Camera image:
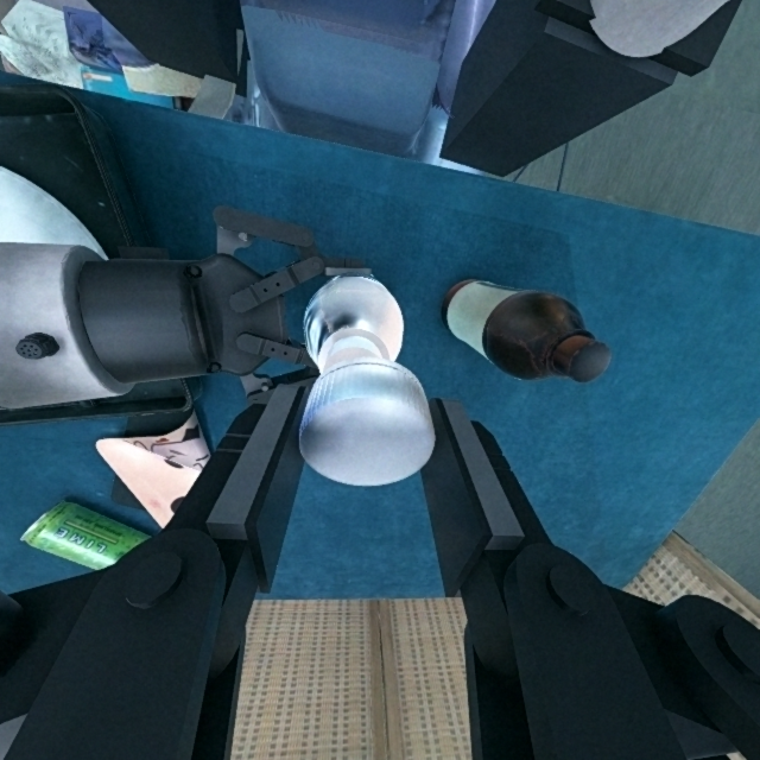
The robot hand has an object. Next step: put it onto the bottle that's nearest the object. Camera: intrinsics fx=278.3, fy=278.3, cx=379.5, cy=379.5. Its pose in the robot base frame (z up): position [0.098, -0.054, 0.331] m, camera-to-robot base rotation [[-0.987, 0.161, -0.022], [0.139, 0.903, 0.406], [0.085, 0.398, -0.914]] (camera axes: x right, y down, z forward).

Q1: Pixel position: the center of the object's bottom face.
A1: x=368, y=402
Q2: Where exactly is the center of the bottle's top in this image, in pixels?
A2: x=354, y=377
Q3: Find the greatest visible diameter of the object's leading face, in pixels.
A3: 114
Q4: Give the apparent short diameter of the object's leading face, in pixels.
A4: 83
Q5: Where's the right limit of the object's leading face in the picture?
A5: x=424, y=402
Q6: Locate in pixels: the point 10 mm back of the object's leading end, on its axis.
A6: x=367, y=429
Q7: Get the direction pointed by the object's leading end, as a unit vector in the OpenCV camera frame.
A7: [-0.02, -0.63, 0.78]
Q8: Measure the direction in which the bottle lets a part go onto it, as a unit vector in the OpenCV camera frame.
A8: [-0.09, -0.40, 0.91]
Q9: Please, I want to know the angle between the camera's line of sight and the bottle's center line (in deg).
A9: 23
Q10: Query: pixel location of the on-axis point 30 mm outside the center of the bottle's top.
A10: x=354, y=417
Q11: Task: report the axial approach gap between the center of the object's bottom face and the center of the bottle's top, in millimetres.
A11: 31.1
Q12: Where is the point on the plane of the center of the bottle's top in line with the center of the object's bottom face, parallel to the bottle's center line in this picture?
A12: x=364, y=364
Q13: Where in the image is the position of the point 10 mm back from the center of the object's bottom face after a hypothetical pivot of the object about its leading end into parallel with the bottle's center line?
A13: x=369, y=421
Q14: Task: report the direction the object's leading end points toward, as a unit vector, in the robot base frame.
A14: [-0.10, -0.26, -0.96]
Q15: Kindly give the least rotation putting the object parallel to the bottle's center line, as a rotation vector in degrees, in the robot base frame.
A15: [15, -6, 0]
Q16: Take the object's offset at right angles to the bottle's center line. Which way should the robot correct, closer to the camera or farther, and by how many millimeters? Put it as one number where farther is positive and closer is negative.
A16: +5.2 mm
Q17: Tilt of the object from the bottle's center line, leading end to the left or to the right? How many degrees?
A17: 4° right
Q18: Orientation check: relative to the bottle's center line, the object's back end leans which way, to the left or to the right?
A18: Left
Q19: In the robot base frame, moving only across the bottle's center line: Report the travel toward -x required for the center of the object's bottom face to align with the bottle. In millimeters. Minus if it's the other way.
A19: -4.7
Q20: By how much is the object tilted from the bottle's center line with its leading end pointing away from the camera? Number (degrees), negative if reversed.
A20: -15
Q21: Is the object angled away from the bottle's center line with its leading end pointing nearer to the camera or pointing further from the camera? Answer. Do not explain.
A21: Nearer
